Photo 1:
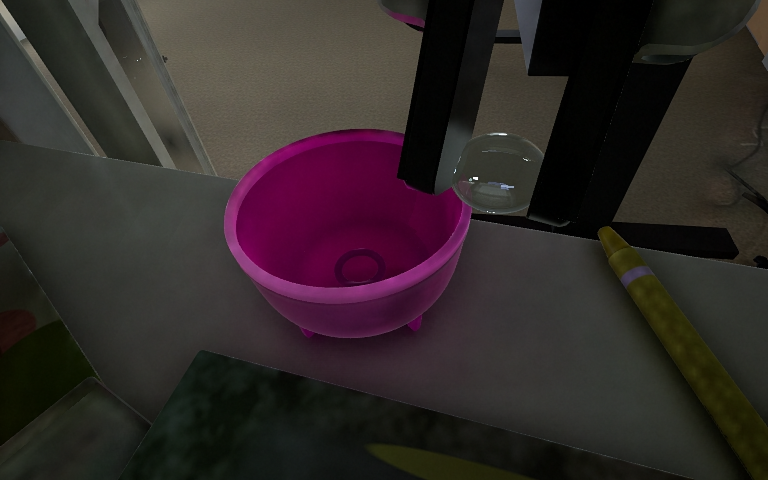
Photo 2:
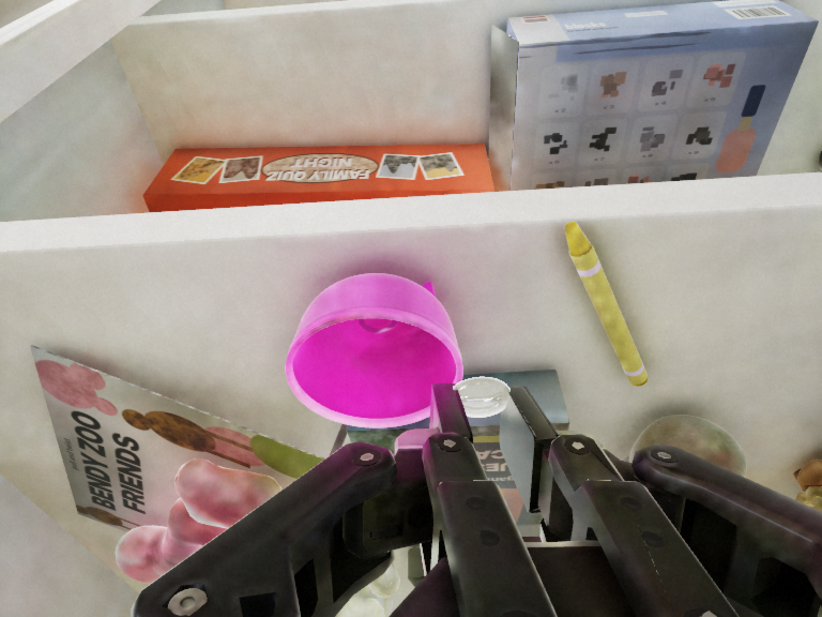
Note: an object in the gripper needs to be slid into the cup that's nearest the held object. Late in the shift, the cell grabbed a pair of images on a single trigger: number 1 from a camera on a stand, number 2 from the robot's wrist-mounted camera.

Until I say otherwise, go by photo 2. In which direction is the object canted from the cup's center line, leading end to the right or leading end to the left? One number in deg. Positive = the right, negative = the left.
-1
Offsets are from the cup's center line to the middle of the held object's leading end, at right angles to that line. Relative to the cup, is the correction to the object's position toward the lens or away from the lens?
Away from the lens
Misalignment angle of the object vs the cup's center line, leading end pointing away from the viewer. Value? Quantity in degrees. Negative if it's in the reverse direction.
-11
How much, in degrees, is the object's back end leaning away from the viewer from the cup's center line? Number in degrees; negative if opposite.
11
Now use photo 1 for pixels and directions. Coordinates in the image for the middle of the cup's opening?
(347, 195)
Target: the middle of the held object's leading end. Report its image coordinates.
(496, 181)
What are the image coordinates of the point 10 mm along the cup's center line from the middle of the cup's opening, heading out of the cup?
(341, 161)
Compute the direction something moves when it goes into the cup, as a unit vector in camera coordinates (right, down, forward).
[0.07, 0.68, 0.73]
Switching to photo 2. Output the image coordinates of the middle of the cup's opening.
(374, 377)
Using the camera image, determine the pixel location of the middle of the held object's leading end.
(478, 388)
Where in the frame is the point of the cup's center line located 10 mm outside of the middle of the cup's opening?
(373, 401)
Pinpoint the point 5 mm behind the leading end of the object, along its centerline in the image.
(480, 402)
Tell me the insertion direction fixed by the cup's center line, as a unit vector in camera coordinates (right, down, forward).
[0.00, -0.68, 0.73]
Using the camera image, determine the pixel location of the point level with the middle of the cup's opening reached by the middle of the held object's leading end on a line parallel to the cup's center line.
(476, 367)
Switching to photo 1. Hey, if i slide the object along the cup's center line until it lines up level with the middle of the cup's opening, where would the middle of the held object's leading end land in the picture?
(491, 211)
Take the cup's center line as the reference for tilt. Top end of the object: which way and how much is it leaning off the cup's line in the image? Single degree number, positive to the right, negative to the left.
-3°
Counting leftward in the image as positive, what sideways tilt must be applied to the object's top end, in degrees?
-3°
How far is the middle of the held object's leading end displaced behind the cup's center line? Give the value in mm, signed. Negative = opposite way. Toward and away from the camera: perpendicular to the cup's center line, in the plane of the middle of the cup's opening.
-6.7
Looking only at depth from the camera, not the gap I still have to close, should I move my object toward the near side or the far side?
Toward the far side.
